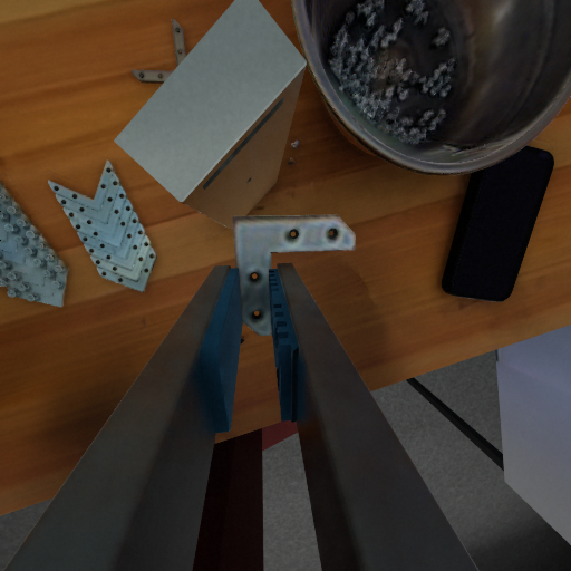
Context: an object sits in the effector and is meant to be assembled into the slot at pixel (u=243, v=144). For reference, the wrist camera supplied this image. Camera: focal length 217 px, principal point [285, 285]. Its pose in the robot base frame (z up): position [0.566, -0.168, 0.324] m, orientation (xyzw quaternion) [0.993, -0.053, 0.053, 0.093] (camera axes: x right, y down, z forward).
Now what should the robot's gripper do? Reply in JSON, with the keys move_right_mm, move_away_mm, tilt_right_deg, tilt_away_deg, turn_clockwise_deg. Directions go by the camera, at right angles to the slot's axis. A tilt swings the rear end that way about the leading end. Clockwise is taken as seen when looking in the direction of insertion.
{"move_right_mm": 20.0, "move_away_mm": 5.1, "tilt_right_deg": -1, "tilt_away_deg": 0, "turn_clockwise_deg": 0}
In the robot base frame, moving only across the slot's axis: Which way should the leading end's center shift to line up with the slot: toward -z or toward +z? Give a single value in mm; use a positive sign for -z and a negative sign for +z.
+2.5
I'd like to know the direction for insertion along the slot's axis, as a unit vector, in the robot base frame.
[-0.65, 0.76, 0.00]
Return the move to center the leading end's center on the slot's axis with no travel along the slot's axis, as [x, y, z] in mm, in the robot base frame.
[15.6, 13.2, -2.5]
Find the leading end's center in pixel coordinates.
[232, 216]
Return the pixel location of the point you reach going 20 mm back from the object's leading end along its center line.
[273, 255]
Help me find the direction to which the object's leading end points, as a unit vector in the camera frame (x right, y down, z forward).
[-0.72, -0.66, -0.21]
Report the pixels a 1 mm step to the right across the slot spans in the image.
3.0
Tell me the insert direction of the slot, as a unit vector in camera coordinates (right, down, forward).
[-0.71, -0.67, -0.21]
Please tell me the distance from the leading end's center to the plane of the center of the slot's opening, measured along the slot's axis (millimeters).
13.7
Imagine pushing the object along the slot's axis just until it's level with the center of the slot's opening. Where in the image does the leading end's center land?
[201, 186]
